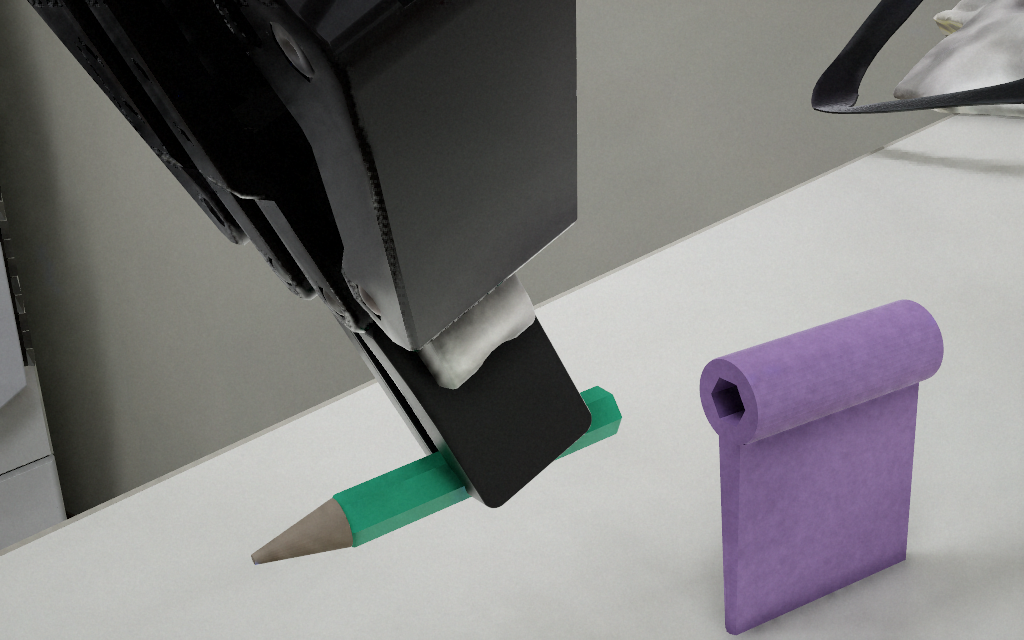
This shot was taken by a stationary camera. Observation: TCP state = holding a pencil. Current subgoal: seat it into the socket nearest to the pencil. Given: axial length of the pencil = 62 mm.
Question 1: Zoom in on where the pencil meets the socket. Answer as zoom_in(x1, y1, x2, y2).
zoom_in(570, 240, 850, 520)
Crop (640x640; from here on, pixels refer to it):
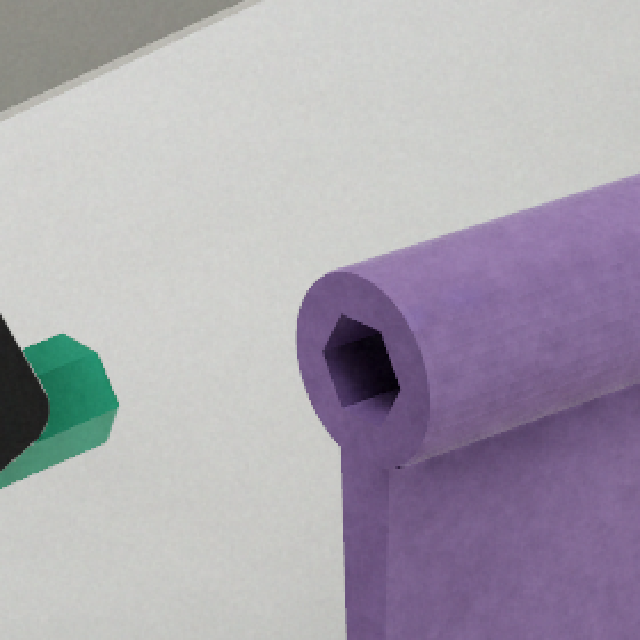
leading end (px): (89, 385)
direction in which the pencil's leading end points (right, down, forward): [0.85, -0.32, 0.41]
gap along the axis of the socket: 27.2 mm
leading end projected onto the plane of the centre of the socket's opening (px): (384, 289)
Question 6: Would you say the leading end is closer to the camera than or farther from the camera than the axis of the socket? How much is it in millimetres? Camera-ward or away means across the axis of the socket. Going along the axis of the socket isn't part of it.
6.1 mm closer
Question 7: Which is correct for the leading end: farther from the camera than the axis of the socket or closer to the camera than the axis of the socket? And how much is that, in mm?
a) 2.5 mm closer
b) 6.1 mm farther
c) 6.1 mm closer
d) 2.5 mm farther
c
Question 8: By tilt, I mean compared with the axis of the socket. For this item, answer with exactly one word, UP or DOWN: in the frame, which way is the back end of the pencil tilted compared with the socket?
DOWN
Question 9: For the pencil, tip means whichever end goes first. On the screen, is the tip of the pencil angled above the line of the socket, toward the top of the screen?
Yes
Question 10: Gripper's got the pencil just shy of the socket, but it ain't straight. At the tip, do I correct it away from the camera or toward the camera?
Away
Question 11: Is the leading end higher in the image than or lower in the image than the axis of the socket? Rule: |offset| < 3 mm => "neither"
higher
